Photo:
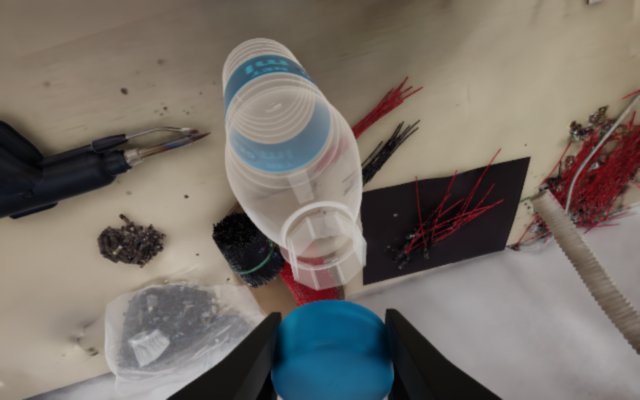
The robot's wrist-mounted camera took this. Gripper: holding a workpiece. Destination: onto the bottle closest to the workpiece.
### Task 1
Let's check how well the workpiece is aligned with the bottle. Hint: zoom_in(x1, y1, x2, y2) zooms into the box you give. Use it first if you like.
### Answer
zoom_in(150, 110, 440, 400)
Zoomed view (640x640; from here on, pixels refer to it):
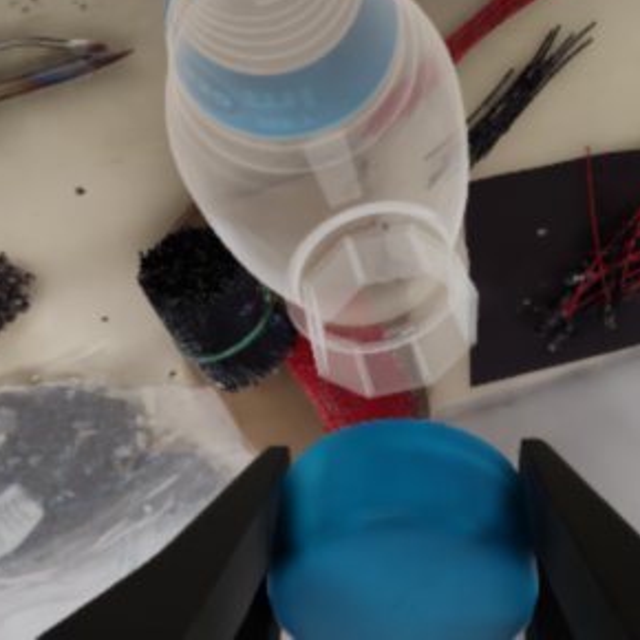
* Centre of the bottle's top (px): (397, 335)
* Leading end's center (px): (401, 506)
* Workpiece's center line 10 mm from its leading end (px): (402, 574)
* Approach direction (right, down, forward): [-0.23, -0.55, 0.80]
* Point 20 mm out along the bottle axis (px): (436, 439)
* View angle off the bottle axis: 46 degrees
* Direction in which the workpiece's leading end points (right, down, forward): [0.02, -0.50, 0.87]
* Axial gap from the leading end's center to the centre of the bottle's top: 2.34 cm
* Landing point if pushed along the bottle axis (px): (362, 377)
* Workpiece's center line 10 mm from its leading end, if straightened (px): (422, 575)
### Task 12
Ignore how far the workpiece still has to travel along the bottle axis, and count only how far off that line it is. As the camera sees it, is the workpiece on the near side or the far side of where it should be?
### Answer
the far side
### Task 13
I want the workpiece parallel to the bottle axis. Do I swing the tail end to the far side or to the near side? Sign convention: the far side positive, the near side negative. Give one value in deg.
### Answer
8
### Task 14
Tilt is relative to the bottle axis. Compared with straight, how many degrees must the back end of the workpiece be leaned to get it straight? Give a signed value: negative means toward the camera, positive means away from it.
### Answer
+8°
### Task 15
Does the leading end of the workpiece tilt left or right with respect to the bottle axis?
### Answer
Right
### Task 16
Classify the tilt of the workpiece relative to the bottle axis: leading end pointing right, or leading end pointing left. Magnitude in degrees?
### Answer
Right, 13 degrees
